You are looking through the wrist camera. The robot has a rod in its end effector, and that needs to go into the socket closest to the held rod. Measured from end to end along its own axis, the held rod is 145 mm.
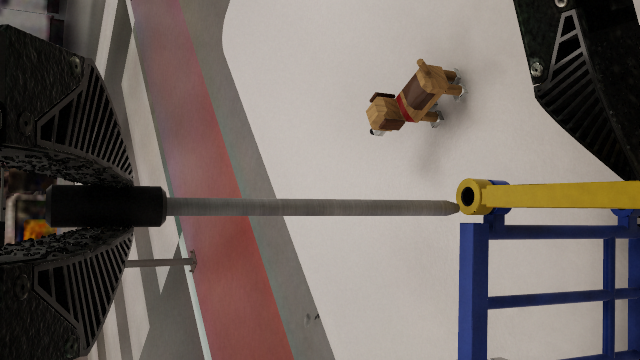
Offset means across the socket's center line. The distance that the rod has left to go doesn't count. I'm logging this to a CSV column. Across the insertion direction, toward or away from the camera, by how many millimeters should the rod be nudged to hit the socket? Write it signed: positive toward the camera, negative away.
2.5
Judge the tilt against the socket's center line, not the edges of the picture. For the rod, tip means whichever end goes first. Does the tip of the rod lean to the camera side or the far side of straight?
It leans to the camera side, by 7°.
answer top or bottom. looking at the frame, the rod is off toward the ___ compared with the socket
bottom
